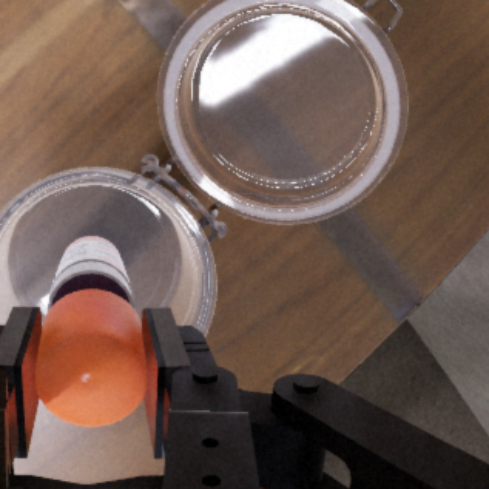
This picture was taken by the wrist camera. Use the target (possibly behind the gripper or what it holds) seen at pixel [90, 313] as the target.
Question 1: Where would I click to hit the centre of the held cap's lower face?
[92, 335]

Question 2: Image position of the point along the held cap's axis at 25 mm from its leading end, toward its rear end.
[91, 383]

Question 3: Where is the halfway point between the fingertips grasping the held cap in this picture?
[91, 353]

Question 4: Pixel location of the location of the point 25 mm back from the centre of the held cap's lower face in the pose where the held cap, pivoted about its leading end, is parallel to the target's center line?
[92, 362]

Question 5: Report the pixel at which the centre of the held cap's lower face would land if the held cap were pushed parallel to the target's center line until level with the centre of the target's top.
[92, 327]

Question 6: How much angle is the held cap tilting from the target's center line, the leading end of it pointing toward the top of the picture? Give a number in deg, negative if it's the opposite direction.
13

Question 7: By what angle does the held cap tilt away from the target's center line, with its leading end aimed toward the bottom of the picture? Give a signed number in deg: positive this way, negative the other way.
-13

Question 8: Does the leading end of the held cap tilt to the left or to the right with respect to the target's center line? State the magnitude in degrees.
right, 1°

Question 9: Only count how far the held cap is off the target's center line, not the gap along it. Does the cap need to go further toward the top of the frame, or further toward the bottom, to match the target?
Further toward the top

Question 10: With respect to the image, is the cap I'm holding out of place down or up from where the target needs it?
down

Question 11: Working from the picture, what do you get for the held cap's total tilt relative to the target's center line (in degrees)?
13°
